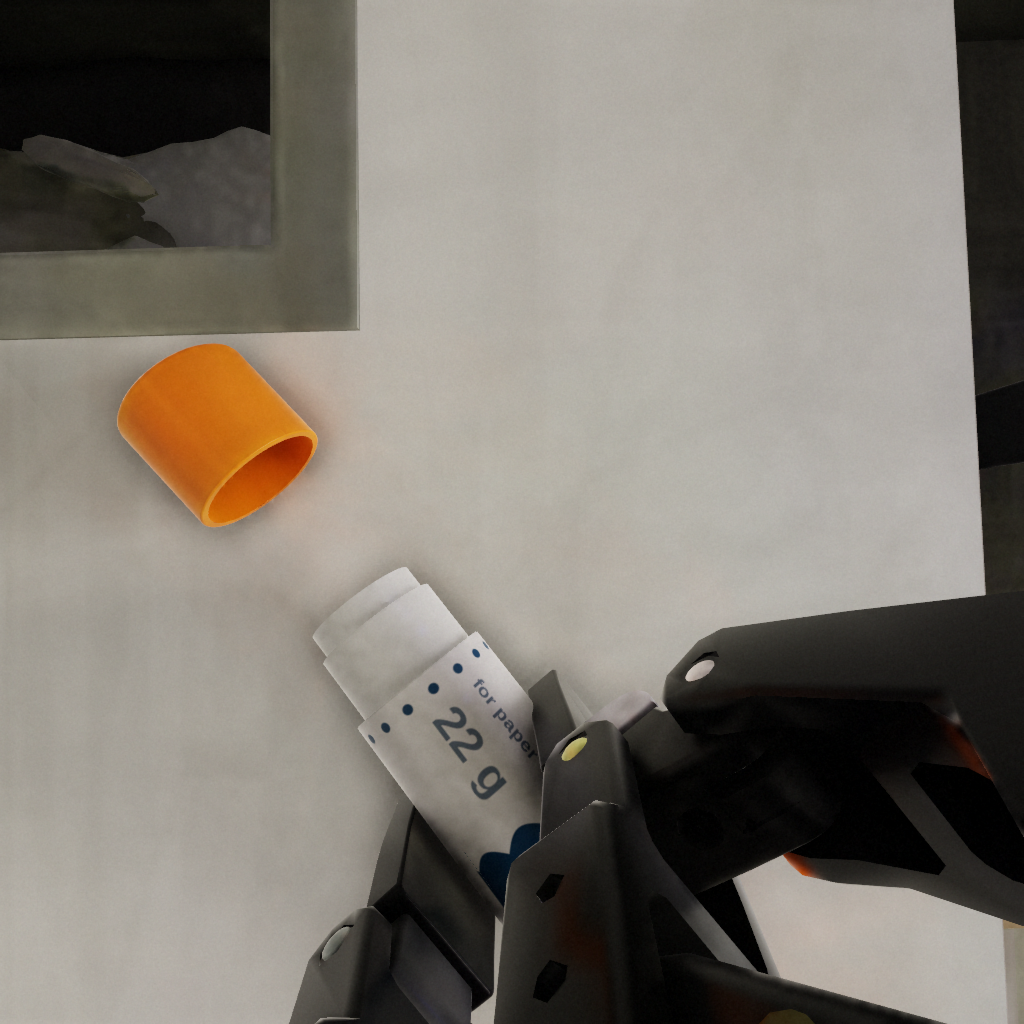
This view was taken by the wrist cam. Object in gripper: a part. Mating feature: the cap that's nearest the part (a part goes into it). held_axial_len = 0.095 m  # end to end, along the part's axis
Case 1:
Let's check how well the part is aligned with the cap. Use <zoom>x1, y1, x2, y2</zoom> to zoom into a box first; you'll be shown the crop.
<zoom>80, 280, 710, 910</zoom>
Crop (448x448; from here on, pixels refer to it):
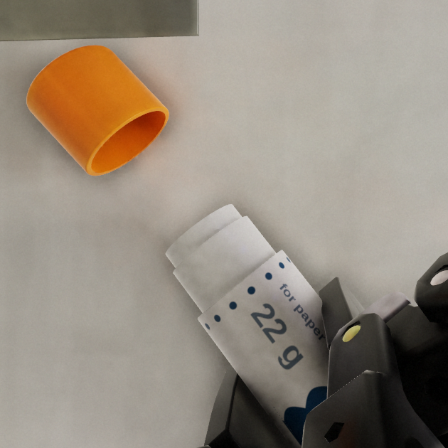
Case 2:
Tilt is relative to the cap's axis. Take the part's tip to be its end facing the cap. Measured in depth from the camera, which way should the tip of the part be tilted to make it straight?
Toward the camera
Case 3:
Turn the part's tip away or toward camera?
toward
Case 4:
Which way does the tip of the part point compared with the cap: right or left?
Right
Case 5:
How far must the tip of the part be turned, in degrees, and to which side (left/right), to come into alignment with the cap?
5 degrees, left
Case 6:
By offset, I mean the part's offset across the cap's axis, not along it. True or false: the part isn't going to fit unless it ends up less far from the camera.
False
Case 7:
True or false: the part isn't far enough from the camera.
True
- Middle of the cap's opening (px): [130, 142]
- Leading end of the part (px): [200, 229]
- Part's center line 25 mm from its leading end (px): [258, 305]
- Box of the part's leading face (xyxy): [165, 204, 232, 255]
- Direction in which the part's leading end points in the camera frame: [-0.63, -0.77, 0.13]
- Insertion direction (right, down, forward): [-0.69, -0.72, 0.05]
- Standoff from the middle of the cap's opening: 31.6 mm
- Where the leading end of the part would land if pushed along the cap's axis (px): [120, 143]
